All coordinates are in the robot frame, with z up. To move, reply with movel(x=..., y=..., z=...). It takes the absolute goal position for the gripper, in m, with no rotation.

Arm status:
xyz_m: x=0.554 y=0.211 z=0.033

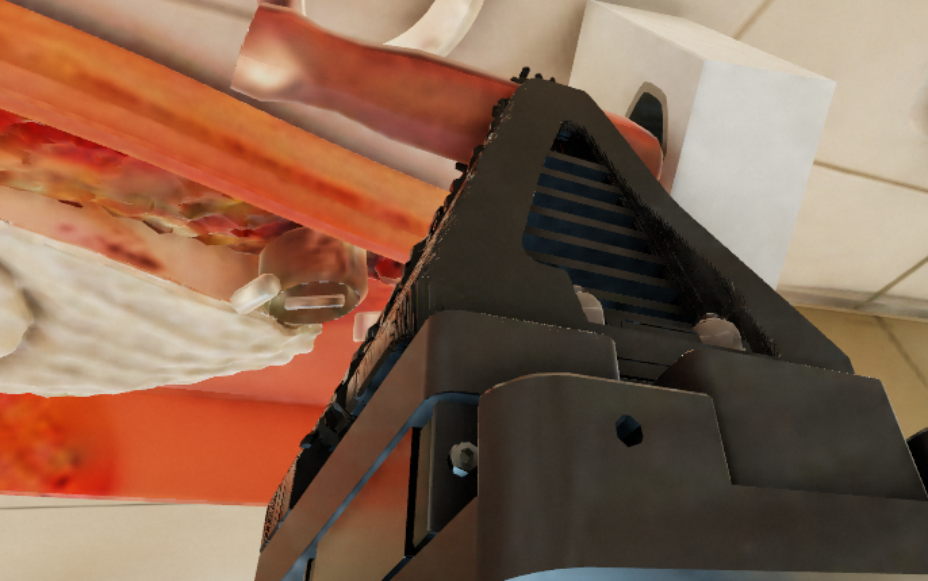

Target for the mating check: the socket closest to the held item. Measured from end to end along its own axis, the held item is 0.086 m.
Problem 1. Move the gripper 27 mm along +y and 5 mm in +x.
movel(x=0.559, y=0.238, z=0.033)
